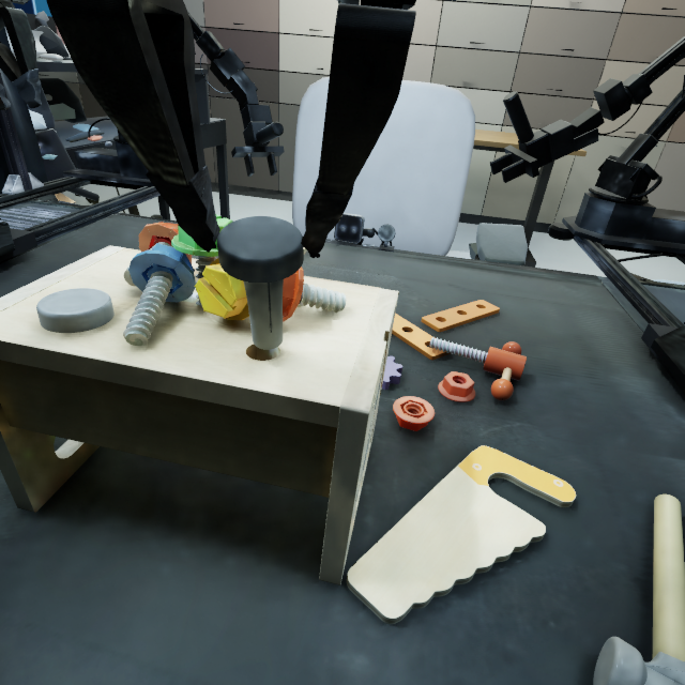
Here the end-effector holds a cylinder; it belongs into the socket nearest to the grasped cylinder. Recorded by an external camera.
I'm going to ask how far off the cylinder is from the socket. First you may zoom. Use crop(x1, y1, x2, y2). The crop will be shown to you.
crop(160, 220, 330, 390)
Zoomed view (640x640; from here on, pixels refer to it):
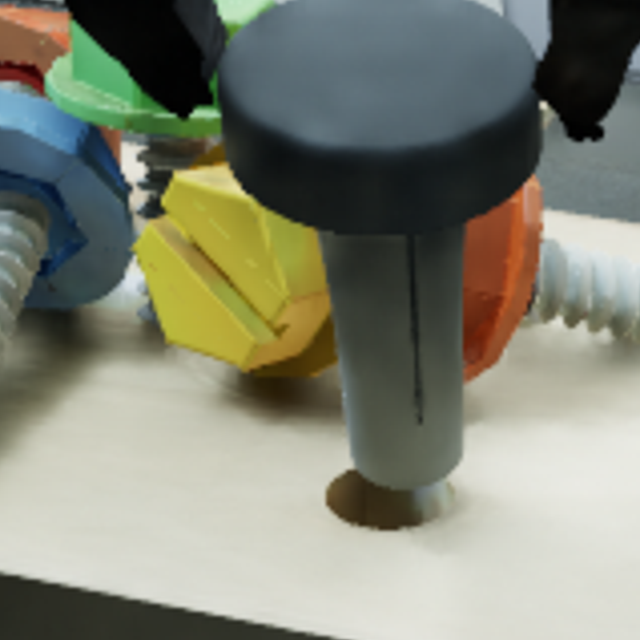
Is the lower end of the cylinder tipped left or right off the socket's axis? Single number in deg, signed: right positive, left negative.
3
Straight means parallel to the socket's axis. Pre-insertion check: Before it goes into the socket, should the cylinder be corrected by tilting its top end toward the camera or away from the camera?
Its top end should be tilted 14° away from the camera.
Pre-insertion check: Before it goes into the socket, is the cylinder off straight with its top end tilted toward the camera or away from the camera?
Its top end is tilted 14° toward the camera.
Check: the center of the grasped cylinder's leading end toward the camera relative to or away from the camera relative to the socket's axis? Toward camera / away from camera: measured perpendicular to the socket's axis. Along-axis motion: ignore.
toward
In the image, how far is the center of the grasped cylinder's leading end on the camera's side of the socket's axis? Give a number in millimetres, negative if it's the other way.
1.9
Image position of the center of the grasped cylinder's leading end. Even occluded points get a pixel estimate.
(407, 450)
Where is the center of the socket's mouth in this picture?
(390, 494)
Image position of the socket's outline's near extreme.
(390, 530)
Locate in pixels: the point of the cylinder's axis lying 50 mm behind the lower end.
(382, 102)
